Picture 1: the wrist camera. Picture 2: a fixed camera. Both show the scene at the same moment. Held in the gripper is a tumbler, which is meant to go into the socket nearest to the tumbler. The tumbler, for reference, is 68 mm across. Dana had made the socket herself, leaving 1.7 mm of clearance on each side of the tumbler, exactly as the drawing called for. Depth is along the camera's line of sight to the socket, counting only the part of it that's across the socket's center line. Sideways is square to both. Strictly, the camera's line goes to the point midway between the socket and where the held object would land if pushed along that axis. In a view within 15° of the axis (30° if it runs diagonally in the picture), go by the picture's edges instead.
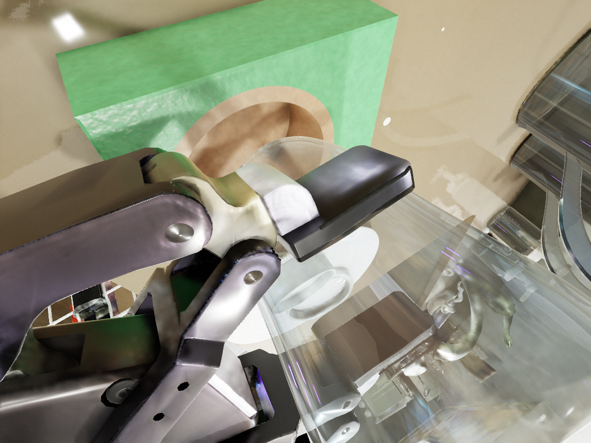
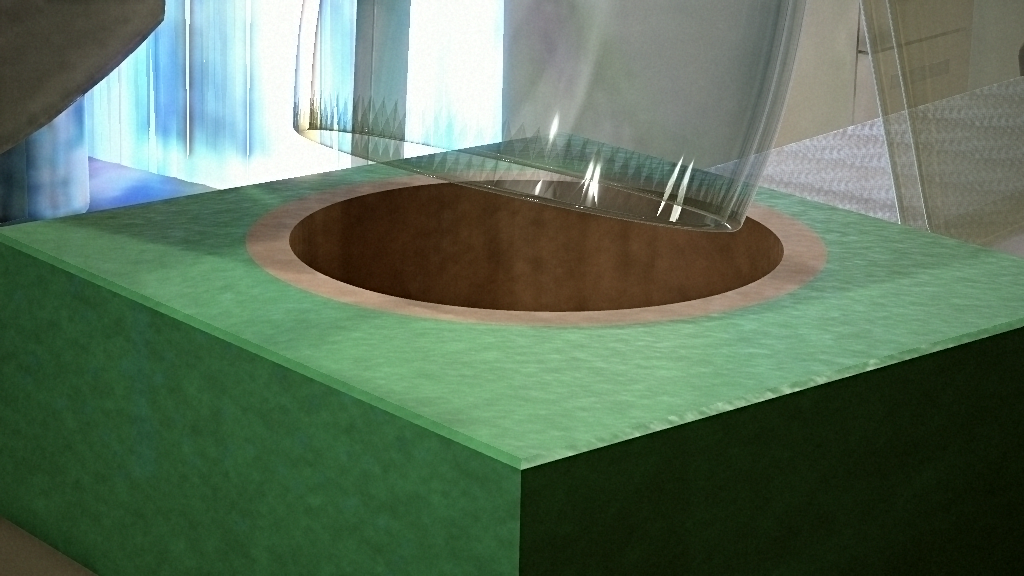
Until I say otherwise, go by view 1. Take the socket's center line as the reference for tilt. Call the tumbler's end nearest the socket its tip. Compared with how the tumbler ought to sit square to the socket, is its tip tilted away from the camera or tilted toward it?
Away from the camera
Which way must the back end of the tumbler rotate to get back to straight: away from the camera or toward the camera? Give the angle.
Away from the camera, 21.3°
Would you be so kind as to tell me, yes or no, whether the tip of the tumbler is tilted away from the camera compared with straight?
Yes
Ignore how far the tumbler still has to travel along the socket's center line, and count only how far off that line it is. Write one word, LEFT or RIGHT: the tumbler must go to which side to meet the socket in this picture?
LEFT
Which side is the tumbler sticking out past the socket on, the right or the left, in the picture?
right
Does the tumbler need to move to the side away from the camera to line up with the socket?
No
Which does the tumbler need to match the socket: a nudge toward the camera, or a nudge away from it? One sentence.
It needs a nudge toward the camera.
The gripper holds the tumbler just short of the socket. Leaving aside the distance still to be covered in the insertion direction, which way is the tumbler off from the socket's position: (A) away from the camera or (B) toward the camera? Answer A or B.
A
